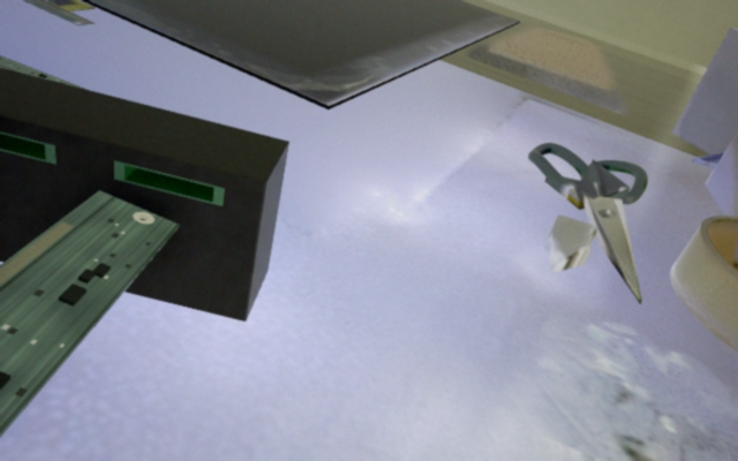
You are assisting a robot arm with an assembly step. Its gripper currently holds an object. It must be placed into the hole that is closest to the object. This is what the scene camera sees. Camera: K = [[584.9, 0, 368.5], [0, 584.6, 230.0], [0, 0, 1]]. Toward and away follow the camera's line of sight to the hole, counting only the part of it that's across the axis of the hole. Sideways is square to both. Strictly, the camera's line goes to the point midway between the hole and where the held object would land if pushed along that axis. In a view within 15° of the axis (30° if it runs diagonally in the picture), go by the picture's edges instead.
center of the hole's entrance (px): (169, 183)
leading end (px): (139, 209)
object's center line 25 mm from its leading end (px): (85, 259)
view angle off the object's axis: 33°
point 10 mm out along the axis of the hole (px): (152, 203)
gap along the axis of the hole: 13.2 mm
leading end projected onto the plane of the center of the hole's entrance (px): (162, 183)
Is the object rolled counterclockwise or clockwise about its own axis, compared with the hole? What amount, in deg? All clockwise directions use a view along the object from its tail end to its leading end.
11° clockwise
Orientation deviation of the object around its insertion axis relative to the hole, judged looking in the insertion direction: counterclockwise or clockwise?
clockwise
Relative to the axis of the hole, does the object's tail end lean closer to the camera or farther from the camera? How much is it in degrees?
7° closer
